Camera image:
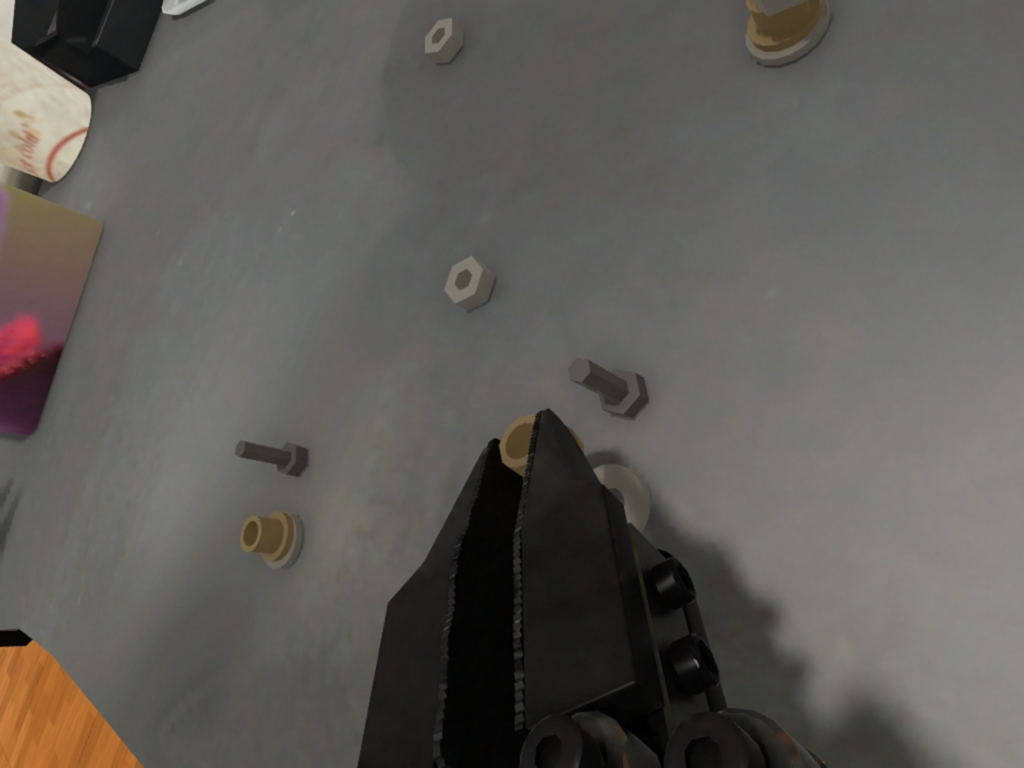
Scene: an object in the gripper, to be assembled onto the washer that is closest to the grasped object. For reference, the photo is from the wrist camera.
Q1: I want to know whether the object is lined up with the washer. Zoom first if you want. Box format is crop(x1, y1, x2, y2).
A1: crop(470, 320, 720, 570)
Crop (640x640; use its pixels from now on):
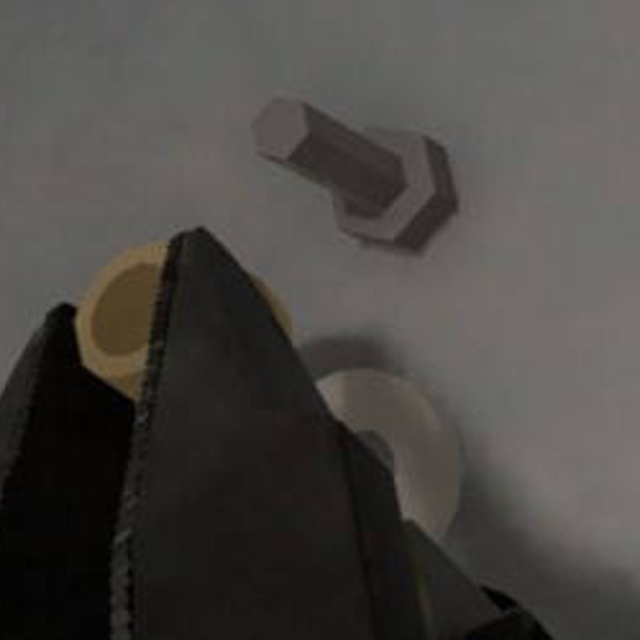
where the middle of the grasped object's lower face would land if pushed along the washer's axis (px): (332, 404)
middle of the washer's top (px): (354, 472)
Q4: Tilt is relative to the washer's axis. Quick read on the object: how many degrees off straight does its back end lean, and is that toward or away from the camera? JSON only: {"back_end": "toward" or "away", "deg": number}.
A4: {"back_end": "away", "deg": 8}
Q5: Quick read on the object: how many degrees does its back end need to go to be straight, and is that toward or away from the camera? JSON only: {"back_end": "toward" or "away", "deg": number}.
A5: {"back_end": "toward", "deg": 8}
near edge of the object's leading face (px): (284, 382)
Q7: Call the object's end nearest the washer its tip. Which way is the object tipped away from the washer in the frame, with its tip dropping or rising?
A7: dropping
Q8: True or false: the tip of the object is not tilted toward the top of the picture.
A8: True
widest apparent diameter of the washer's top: 211 px
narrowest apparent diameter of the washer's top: 181 px
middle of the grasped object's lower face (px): (209, 365)
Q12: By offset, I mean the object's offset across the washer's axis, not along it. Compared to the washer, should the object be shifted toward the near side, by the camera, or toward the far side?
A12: Toward the near side, 3.4 mm.
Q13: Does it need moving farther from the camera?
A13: No.
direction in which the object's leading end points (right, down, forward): [0.61, 0.49, 0.62]
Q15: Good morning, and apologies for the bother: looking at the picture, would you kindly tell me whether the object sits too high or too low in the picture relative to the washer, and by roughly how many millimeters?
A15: Too high, by 4.5 mm
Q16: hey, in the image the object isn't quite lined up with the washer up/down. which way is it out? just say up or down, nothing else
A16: up
